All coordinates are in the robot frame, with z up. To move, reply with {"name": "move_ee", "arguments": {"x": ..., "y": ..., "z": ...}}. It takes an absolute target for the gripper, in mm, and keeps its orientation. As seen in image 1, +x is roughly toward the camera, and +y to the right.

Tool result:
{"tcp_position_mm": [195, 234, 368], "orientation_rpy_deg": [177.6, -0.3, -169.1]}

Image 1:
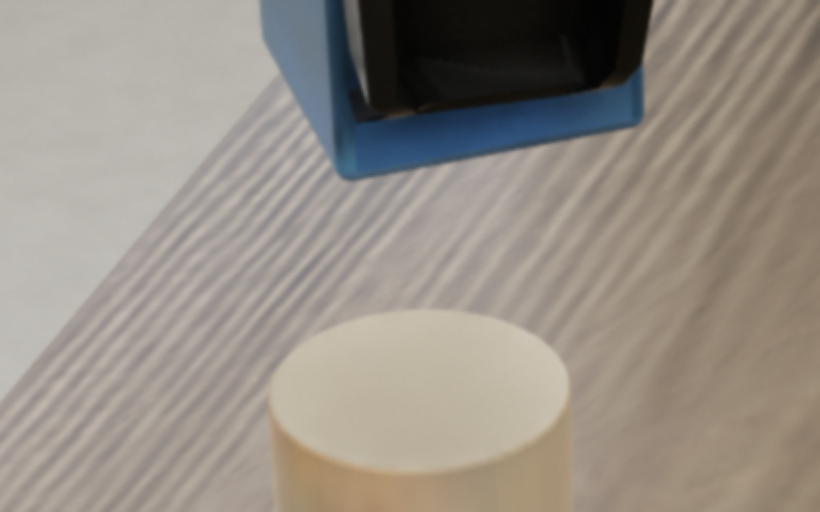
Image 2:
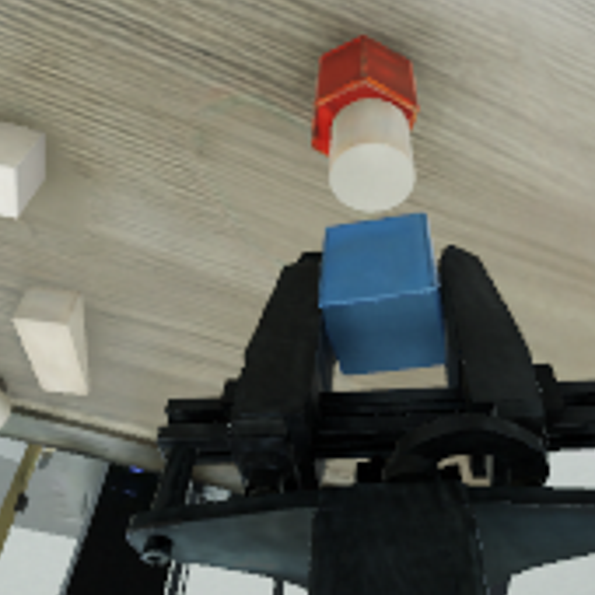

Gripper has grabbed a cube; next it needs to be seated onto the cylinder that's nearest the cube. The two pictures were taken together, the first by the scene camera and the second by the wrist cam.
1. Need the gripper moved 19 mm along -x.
{"name": "move_ee", "arguments": {"x": 176, "y": 234, "z": 368}}

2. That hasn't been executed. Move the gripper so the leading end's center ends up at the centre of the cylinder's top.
{"name": "move_ee", "arguments": {"x": 198, "y": 230, "z": 338}}
